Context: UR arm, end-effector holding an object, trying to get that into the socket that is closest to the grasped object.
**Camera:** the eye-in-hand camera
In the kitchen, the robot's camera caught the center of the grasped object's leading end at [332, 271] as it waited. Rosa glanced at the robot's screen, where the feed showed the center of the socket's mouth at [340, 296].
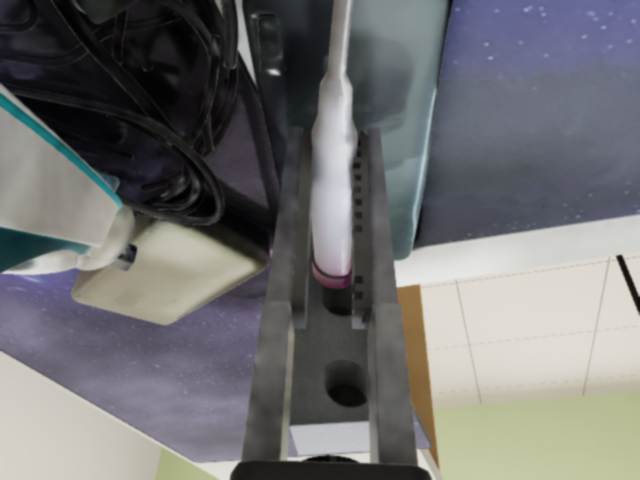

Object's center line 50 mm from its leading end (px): [336, 170]
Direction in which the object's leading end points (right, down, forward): [0.00, 0.63, 0.77]
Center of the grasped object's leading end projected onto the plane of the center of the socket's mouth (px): [334, 293]
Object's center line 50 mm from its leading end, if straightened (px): [325, 172]

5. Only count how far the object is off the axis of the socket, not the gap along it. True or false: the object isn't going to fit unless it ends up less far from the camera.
True

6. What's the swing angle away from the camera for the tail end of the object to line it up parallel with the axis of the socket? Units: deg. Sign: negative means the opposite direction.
-1

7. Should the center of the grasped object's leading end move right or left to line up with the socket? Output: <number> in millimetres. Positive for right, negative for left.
2.2

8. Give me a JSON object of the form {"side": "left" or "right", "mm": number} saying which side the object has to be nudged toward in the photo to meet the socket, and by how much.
{"side": "right", "mm": 2.2}

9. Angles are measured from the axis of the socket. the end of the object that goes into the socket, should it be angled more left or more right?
right

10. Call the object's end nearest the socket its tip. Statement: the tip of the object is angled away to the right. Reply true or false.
false
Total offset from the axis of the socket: 2.8 mm
